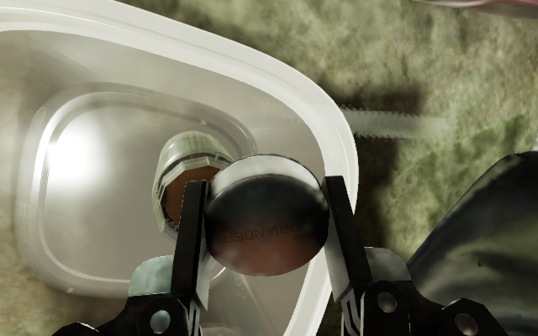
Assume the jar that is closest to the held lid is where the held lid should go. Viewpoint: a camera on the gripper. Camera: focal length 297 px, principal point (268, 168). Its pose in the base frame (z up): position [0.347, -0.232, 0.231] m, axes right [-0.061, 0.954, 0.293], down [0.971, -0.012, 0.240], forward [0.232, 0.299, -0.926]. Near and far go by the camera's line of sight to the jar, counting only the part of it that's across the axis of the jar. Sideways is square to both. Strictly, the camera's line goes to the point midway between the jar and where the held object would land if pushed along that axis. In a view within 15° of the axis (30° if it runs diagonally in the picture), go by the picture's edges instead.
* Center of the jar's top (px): (206, 209)
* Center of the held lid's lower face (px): (264, 206)
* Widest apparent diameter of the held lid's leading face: 119 px
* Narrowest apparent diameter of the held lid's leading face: 99 px
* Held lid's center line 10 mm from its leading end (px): (265, 223)
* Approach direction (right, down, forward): [-0.29, -0.24, 0.93]
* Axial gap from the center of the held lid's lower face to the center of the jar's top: 9.6 mm
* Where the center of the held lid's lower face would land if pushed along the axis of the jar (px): (257, 197)
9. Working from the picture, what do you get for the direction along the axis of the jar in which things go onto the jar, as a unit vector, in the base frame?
[0.00, 0.00, -1.00]
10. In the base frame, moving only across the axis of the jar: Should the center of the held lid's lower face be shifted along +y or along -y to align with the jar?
-y
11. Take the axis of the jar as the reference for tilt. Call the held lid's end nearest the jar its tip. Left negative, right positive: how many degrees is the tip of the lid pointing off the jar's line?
17°
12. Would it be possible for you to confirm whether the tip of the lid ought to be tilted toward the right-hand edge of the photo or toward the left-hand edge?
It ought to be tilted toward the left-hand edge.
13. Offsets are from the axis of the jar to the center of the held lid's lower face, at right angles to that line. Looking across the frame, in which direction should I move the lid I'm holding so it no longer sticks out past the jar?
To the left.
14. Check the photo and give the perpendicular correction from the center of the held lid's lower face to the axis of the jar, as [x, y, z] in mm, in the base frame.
[3.7, -20.5, 0.0]
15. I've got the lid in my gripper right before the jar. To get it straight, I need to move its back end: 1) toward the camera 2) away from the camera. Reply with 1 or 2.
1
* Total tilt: 18°
